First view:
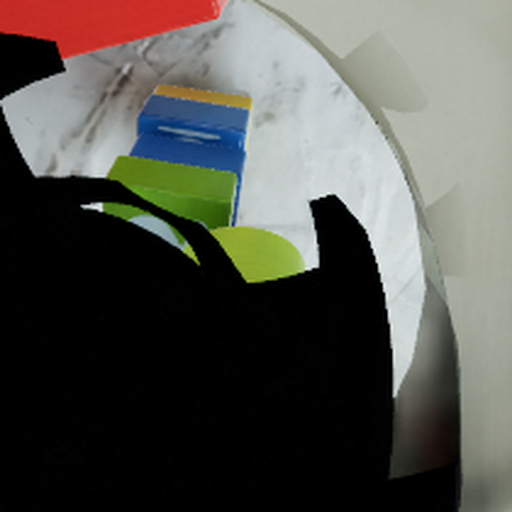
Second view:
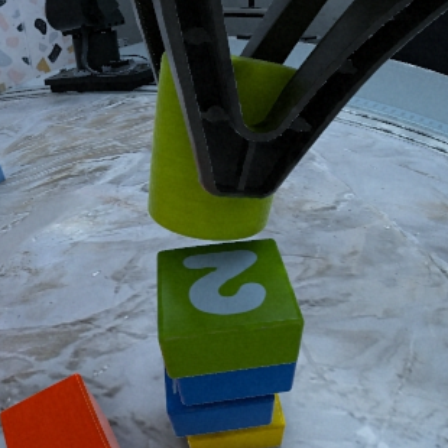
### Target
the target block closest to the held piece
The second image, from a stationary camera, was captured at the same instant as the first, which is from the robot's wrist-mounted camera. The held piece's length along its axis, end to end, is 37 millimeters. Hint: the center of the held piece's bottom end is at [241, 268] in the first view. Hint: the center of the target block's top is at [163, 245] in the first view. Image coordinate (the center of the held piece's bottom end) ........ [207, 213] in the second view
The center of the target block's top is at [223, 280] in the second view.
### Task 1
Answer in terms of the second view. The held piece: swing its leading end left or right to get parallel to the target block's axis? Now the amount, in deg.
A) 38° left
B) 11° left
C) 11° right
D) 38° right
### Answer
C
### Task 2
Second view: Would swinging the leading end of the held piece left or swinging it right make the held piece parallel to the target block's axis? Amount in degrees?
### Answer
11° right
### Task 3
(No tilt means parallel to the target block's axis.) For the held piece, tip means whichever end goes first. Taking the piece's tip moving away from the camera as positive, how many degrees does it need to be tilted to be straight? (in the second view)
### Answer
7°
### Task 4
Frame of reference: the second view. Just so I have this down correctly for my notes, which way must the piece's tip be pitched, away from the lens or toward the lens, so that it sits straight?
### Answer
Away
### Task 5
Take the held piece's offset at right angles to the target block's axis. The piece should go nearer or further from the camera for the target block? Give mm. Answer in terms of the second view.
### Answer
Nearer, 18.4 mm.
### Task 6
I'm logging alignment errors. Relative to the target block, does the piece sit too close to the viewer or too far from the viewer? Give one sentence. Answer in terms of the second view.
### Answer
It sits too far from the viewer.
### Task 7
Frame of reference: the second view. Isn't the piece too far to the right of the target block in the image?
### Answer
No
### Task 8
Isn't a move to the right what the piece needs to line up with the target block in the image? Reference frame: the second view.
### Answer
Yes
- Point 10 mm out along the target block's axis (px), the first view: [153, 272]
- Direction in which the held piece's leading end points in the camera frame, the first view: [0.03, -0.76, 0.65]
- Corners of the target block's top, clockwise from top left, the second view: [155, 249], [274, 235], [308, 320], [157, 341]
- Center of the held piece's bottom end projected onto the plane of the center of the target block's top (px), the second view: [209, 232]
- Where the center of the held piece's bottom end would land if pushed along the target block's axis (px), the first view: [243, 253]
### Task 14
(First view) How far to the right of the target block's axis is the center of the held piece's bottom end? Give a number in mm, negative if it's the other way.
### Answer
18.2
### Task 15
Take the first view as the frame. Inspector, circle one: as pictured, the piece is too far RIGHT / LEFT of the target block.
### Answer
Right
